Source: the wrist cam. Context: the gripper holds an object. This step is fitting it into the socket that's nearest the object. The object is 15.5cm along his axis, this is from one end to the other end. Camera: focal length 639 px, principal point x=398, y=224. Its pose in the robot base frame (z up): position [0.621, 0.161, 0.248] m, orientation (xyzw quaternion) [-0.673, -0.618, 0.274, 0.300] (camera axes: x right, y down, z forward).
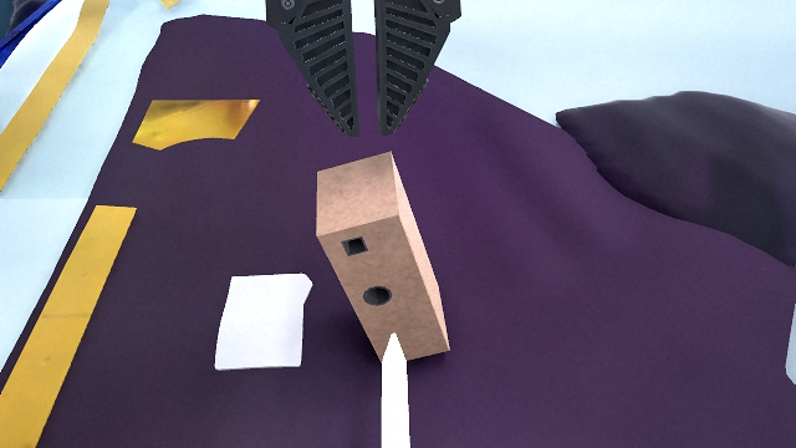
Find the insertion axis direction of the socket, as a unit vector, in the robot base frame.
[-1.00, 0.00, 0.00]
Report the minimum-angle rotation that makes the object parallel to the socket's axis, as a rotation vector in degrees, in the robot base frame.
[0, 12, 4]
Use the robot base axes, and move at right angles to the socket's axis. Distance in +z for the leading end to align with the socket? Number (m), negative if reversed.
-0.0064
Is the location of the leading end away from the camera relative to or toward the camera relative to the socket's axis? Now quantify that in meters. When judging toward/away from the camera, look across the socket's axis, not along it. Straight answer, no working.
toward, 0.0062 m
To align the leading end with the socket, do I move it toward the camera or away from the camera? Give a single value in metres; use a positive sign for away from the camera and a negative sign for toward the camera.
0.0062
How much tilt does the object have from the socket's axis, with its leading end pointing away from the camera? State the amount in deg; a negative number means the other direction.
12
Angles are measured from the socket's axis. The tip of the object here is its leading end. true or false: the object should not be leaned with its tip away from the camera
true
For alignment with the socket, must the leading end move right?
no
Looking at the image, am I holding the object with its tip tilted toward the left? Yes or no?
No
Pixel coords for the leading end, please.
x=393, y=334
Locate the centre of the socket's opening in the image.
x=377, y=295
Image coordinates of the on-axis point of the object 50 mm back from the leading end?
x=395, y=441
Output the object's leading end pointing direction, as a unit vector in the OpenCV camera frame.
[-0.02, -0.50, 0.87]
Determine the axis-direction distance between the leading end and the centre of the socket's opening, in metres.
0.0250 m
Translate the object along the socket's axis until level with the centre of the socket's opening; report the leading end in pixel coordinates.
x=388, y=284
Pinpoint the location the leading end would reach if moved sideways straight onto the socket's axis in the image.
x=381, y=345
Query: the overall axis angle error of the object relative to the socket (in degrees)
13°
